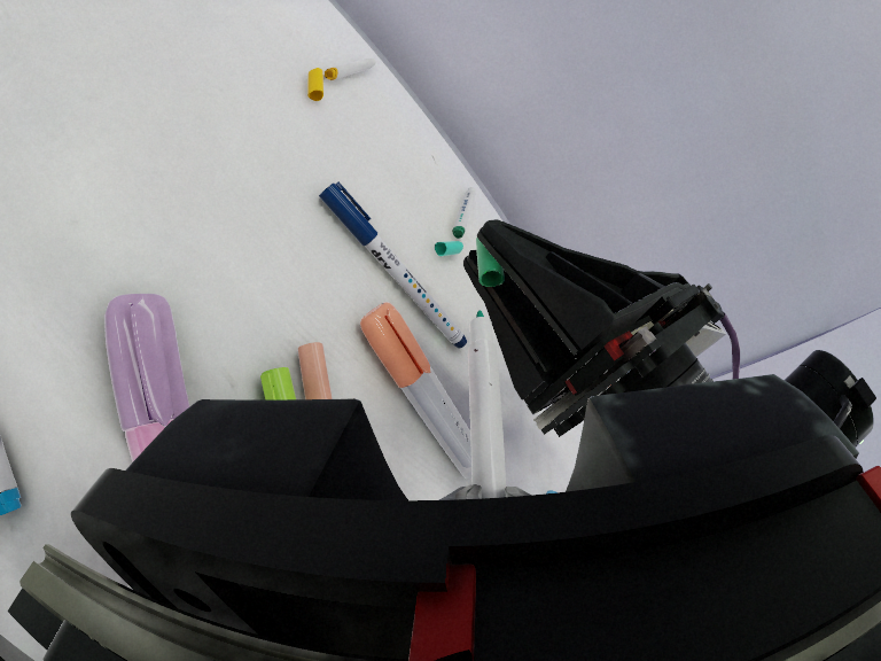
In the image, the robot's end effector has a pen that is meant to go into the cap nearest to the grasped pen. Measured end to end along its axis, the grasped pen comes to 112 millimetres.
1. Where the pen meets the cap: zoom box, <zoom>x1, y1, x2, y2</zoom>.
<zoom>380, 230, 550, 400</zoom>
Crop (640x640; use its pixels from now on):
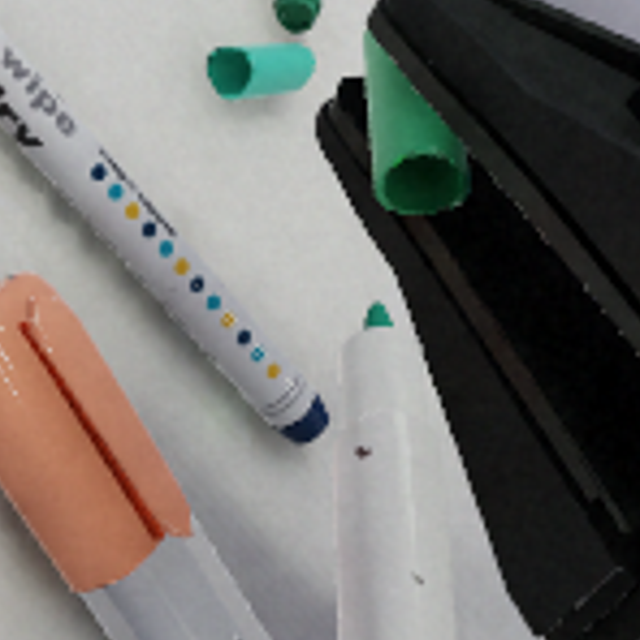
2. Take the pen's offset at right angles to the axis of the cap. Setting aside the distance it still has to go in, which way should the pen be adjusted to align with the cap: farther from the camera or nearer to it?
Farther
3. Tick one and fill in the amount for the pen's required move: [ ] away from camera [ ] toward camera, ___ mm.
Away from camera, 2.0 mm
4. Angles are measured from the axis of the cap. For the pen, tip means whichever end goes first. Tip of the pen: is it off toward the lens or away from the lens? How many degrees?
Toward the lens, 6°
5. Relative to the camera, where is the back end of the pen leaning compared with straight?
Away from the camera
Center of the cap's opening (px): [423, 184]
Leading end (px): [376, 302]
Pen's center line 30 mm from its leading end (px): [391, 536]
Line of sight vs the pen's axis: 55°
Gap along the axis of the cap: 20.8 mm
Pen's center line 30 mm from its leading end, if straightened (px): [391, 522]
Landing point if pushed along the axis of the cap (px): [367, 177]
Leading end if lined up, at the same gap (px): [437, 309]
